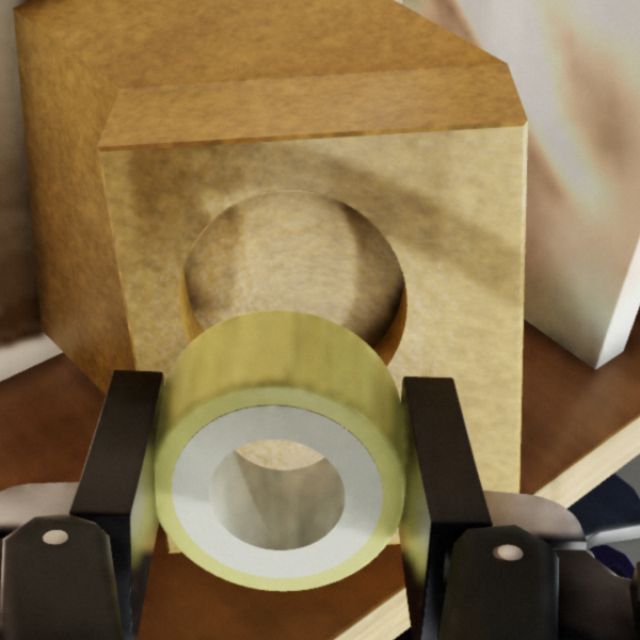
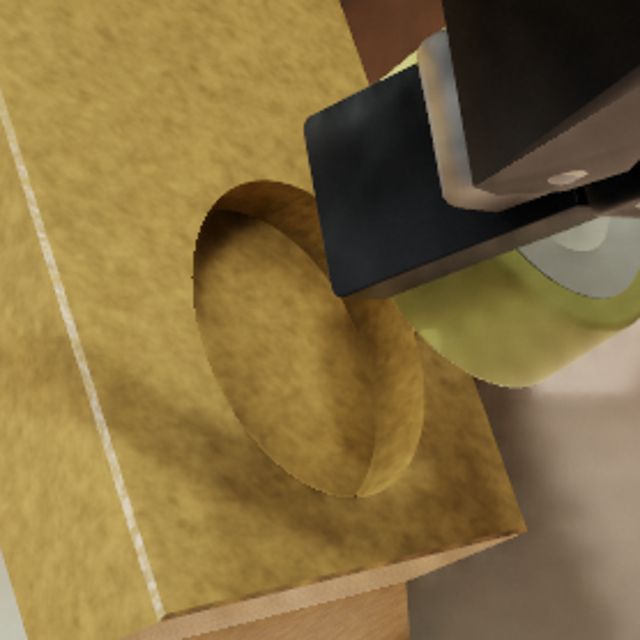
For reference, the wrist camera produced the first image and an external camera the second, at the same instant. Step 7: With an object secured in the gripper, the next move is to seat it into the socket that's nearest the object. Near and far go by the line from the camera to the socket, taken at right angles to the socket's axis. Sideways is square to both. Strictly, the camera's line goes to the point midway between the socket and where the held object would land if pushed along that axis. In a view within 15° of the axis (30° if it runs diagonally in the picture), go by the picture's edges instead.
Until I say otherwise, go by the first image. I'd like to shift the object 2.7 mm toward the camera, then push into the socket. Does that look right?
Not yet. Swing the object's tail end 5° toward the camera, pivoting on its leading end. Then make that move, and guide it straight in.
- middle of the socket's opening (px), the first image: [292, 306]
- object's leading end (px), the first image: [281, 417]
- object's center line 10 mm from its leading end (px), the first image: [279, 464]
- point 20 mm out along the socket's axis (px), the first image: [289, 376]
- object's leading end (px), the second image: [455, 235]
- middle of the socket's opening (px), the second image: [312, 335]
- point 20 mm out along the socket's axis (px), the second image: [418, 276]
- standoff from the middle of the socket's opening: 26.7 mm
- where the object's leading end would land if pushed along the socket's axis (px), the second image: [312, 316]
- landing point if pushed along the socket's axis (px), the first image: [287, 320]
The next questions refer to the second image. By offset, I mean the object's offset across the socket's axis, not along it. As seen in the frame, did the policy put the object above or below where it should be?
Above
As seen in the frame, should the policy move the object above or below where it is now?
Below
